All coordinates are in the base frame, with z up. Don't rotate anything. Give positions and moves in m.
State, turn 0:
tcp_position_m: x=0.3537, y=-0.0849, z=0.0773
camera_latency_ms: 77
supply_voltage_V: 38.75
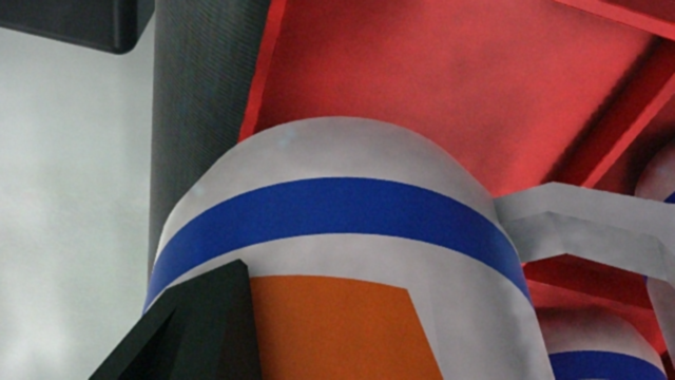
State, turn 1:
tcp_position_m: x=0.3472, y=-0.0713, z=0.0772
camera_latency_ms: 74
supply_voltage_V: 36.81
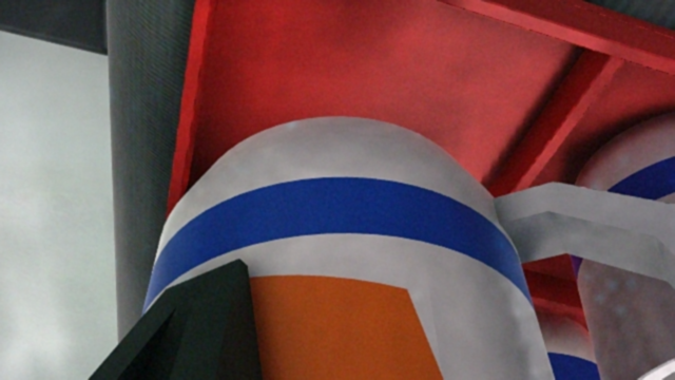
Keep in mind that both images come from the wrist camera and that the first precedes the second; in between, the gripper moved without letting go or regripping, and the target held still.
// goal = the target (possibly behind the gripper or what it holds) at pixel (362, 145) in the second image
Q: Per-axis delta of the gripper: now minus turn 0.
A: x=-0.0065, y=0.0136, z=-0.0001
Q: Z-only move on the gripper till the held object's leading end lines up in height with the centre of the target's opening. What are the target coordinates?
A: x=0.3472, y=-0.0713, z=0.0436
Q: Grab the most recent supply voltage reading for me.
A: 36.81 V
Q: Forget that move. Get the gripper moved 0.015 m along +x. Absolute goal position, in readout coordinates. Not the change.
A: x=0.3622, y=-0.0713, z=0.0772
